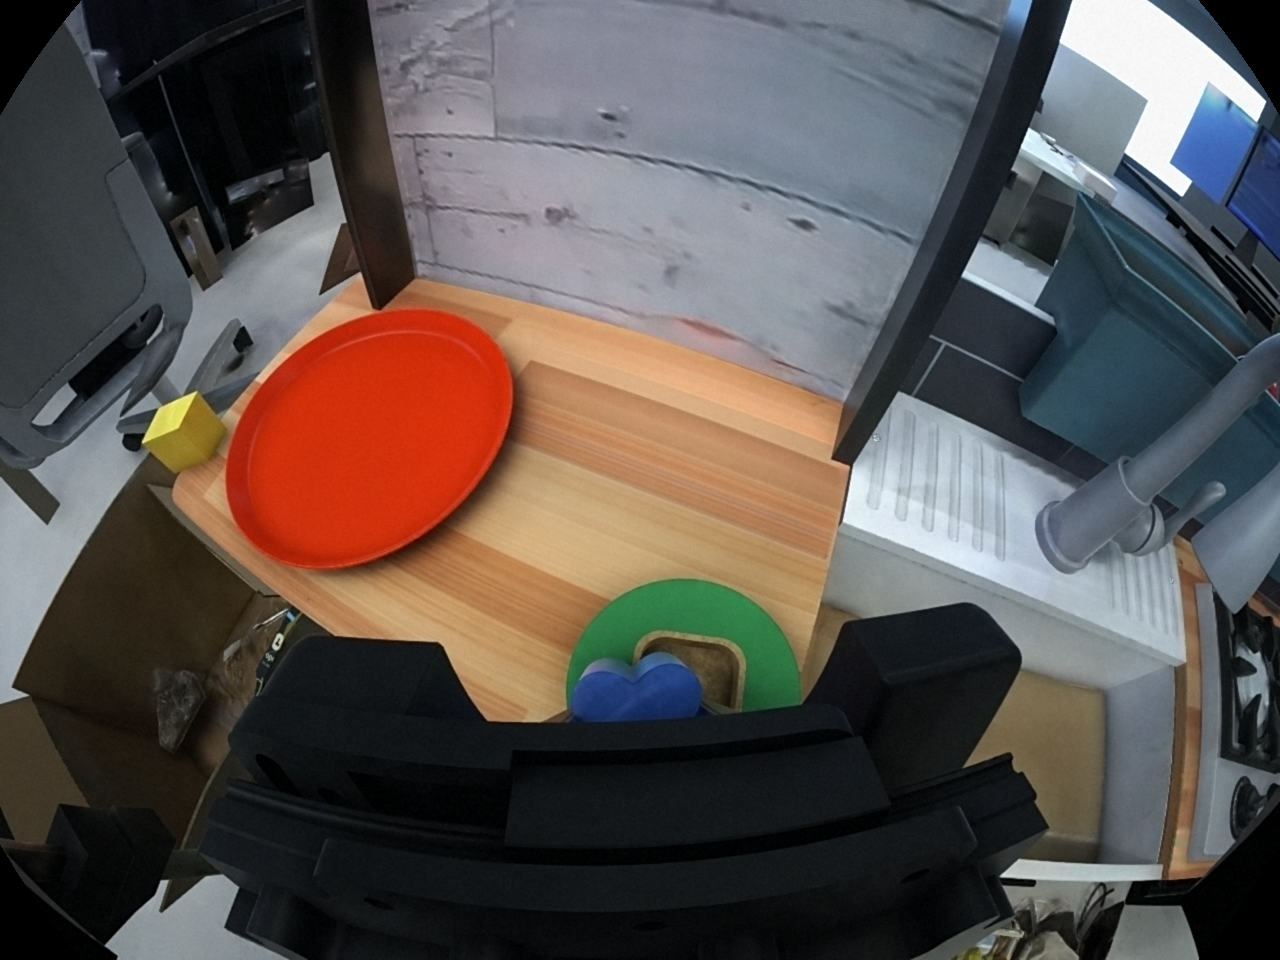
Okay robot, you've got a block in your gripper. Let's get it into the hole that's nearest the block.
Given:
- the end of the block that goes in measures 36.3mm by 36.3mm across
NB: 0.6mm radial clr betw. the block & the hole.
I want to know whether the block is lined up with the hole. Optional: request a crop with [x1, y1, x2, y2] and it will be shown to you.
[450, 470, 850, 870]
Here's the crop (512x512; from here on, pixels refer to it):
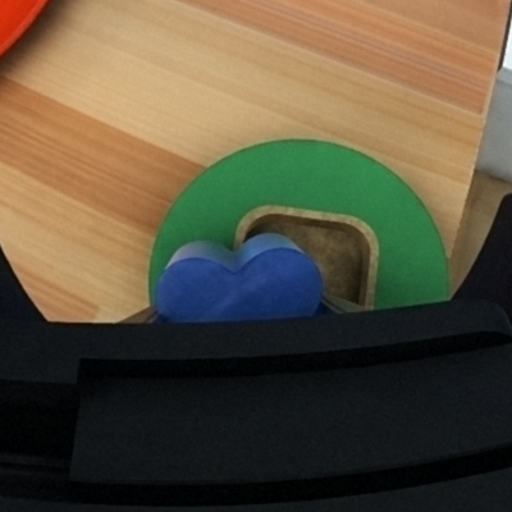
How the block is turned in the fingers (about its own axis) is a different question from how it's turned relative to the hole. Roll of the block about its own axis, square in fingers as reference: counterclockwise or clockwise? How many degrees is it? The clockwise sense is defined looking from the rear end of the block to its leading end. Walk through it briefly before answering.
Across its leading end, its midline runs from (172, 307) to (305, 293)
Square in the fingers, that would run from (172, 303) to (306, 296)
So it's rolled about 3° counterclockwise
Final answer: 3° counterclockwise
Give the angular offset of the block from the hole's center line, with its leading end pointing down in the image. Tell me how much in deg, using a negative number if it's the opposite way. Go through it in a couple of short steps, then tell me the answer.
Leading end at (239, 301)
20 mm back along its center line: (240, 316)
If it were straight, that would be at (242, 291)
The difference has a component of 23.8 px down in the image
At about 4.0 px/mm, that's 23.8 / 4.0 = 6.0 mm
Its rear end leans asin(6.0 / 20) = 17° that way, so its leading end points up in the image
Final answer: -17
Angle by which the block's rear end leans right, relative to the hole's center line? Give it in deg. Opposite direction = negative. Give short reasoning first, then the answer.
Leading end at (239, 301)
20 mm back along its center line: (240, 316)
If it were straight, that would be at (242, 291)
The difference has a component of 1.7 px left
At about 4.16 px/mm, that's 1.7 / 4.16 = 0.4 mm
Its rear end leans asin(0.4 / 20) = 1° that way, so its leading end points right
Final answer: -1
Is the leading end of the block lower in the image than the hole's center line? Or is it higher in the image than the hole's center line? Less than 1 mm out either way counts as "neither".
Lower
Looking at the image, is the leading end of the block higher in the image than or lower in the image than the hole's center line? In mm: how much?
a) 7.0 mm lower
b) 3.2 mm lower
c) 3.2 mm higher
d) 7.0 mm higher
a
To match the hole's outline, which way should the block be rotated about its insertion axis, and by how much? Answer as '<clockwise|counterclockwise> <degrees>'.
clockwise 16
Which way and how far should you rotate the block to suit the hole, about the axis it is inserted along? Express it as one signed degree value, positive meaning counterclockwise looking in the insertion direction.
-16°
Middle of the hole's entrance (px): (303, 279)
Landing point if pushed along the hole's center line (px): (238, 303)
